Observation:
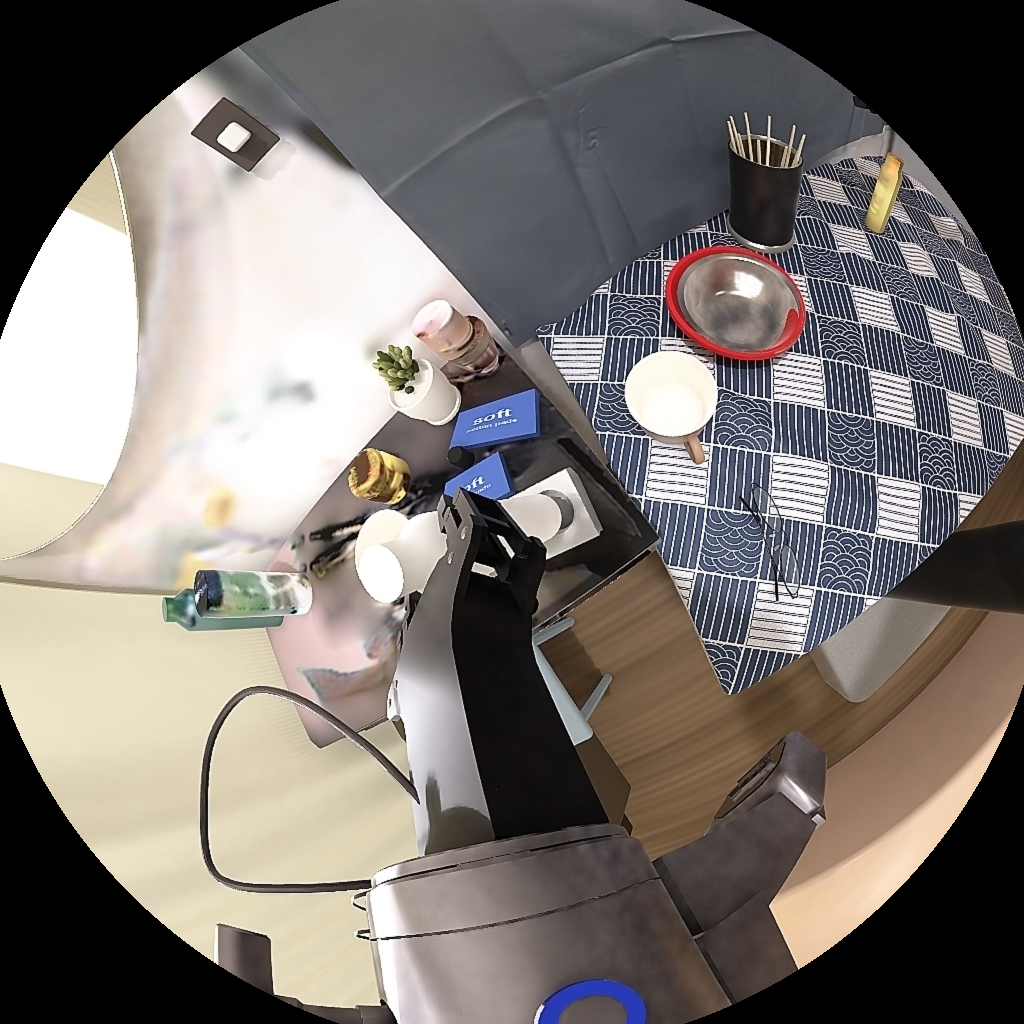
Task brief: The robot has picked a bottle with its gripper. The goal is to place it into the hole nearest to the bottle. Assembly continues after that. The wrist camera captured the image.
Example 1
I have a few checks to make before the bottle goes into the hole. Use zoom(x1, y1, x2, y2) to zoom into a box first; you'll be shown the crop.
zoom(490, 470, 590, 570)
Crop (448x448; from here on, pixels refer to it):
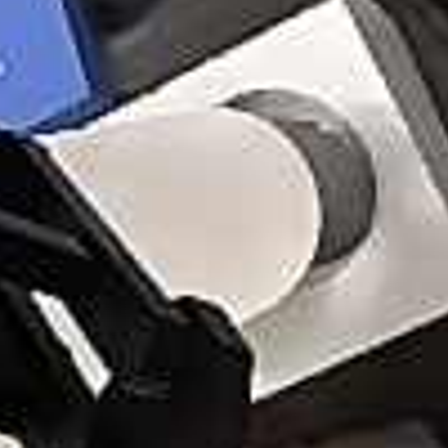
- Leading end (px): (217, 213)
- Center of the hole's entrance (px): (274, 191)
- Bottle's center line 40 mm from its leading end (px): (148, 239)
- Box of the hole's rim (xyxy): [174, 89, 376, 293]
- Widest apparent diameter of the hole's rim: 207 px
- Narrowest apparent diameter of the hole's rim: 199 px
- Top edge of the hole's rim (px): (275, 88)
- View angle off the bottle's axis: 19 deg
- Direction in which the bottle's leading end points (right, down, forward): [0.37, -0.10, 0.92]
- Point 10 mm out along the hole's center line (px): (265, 200)
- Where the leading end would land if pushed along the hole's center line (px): (237, 197)
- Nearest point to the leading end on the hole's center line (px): (256, 207)
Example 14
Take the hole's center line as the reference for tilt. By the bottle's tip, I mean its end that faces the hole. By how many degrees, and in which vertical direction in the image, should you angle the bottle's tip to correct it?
3° up
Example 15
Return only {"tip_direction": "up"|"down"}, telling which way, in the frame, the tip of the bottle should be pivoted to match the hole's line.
{"tip_direction": "up"}
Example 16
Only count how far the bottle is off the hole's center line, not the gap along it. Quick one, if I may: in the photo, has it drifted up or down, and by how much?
Down, 2 mm
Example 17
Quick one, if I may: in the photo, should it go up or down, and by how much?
Up, 2 mm
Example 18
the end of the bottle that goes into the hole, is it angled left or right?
right
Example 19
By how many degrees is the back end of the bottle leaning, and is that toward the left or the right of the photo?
6°, toward the left.
